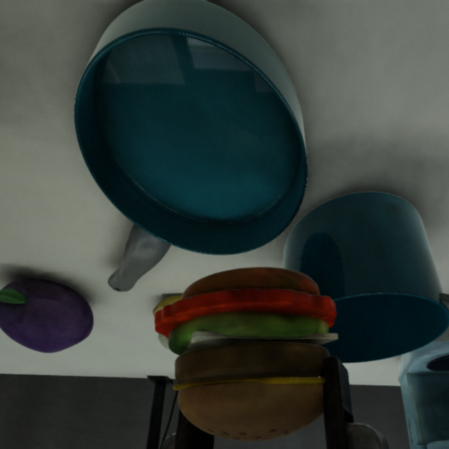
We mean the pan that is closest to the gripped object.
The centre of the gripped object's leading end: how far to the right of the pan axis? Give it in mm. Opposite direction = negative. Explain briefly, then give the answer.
Leading end at [250, 295], pan at [200, 181]
Gap along the axis ≈ 65.5 mm
Pushed straight in, it lands at [254, 193]
Its miss has a component of 55.6 px to the right
Scale that way ≈ 1.88 px/mm
Offset = 55.6 / 1.88 = 29.6 mm
Answer: +29.6
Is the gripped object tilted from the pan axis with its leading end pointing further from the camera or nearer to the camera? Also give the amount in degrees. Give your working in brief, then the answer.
If it were straight, the gripped object would be seen about 57° from end-on
It's seen about 69° from end-on
Its rear end leans 69 - 57 = 12° further from the camera, so its leading end points nearer to the camera
Answer: nearer, 12°
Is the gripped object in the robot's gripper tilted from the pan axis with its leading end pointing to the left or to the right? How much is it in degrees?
left, 7°
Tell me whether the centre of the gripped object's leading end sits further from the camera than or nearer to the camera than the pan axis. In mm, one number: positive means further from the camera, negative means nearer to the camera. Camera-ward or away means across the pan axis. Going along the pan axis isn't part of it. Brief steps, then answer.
Leading end at [250, 295], pan at [200, 181]
Gap along the axis ≈ 65.5 mm
Pushed straight in, it lands at [254, 193]
Its miss has a component of 1.8 px further from the camera
Scale that way ≈ 1.66 px/mm
Offset = 1.8 / 1.66 = 1.1 mm
Answer: +1.1
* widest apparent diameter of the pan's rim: 248 px
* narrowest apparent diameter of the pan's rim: 194 px
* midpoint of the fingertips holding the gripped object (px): [259, 362]
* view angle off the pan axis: 39°
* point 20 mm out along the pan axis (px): [196, 209]
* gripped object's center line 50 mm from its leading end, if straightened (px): [246, 400]
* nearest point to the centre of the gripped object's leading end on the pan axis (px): [186, 285]
